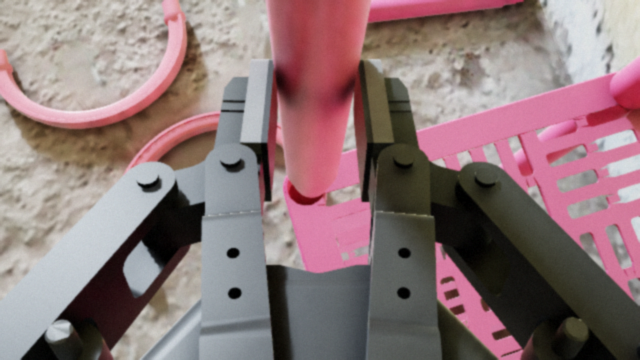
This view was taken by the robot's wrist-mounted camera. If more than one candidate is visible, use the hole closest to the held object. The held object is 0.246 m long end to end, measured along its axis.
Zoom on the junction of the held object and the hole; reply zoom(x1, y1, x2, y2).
zoom(230, 130, 350, 250)
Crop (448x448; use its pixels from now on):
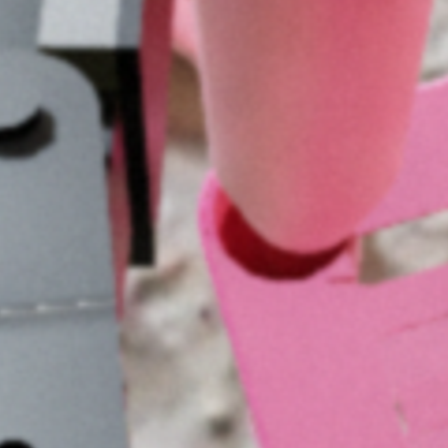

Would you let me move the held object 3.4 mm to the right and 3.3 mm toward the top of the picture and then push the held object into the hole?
Not yet. That move goes the wrong way. Swing the held object's upper end 2° toward the bottom of the picture, pivoting on its leading end. Shift the held object 3.4 mm to the left and 3.3 mm toward the top of the picture. Then slide it straight in.

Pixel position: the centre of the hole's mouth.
[283, 212]

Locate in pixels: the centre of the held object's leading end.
[304, 188]

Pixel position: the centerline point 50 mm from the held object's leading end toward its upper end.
[308, 79]

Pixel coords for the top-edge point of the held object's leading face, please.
[305, 125]

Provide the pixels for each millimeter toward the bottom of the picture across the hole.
6.5

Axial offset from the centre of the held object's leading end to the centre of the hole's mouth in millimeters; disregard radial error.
Hard to tell from nearly end-on: roughly 21 to 55 mm. A look from the side would settle it.

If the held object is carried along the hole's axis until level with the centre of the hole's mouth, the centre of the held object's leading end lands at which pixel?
[305, 234]
